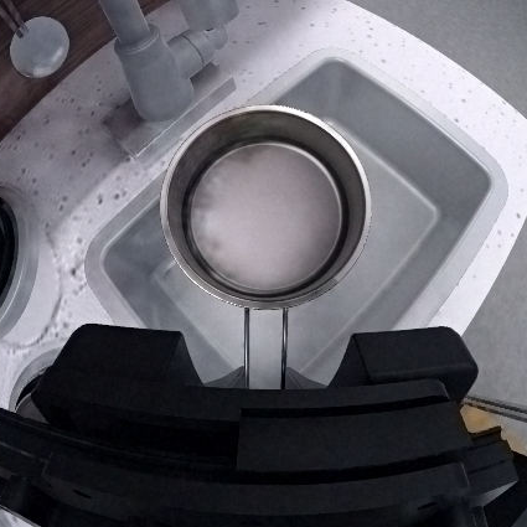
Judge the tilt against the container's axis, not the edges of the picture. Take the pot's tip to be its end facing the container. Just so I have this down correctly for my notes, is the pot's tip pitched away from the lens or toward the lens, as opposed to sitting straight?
Away

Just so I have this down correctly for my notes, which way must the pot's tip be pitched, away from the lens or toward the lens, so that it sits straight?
Toward

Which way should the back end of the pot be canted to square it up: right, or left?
It should be canted left.

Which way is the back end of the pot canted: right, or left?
It's canted right.

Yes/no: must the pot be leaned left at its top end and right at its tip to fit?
yes

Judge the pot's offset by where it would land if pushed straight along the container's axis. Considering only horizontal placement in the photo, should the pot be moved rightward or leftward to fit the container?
It should be moved rightward.

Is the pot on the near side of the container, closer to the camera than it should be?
Yes
